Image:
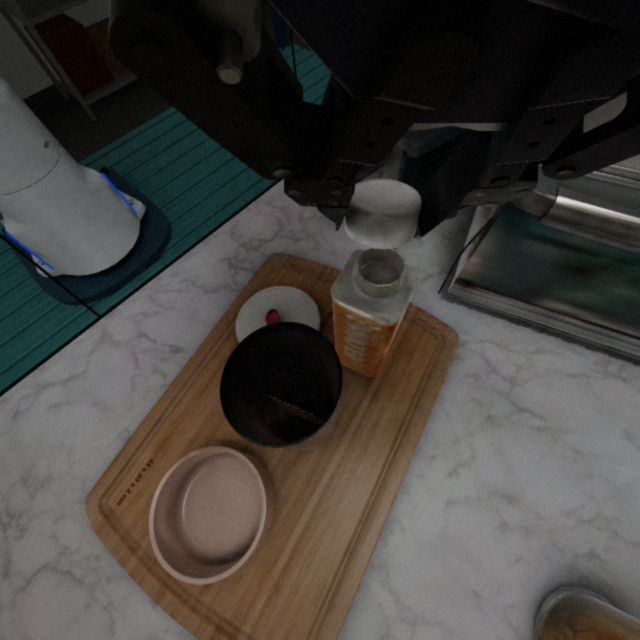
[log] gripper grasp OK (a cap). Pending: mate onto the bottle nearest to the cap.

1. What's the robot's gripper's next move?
Tilt the cap's rear end 14° towards the camera, pivoting on its leading end. Move the cap 5.2 mm right and 7.0 mm away from the camera. Then push it straight on.
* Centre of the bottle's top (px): (380, 265)
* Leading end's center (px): (379, 228)
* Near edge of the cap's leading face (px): (375, 250)
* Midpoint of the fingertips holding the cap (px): (379, 217)
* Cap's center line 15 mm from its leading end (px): (383, 205)
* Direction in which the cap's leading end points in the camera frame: [0.00, 0.64, 0.77]
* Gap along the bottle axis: 46.1 mm
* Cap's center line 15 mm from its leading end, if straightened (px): (382, 209)
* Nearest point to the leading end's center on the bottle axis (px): (389, 220)
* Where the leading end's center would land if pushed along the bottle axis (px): (372, 272)
